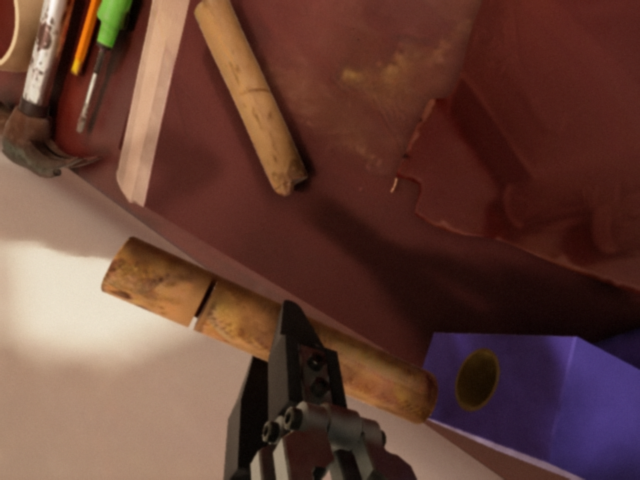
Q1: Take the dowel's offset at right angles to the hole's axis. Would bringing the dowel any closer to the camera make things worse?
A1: No
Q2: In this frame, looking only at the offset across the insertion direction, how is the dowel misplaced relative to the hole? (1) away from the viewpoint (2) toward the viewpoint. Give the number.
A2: 1
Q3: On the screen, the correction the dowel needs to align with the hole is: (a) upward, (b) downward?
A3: (a) upward
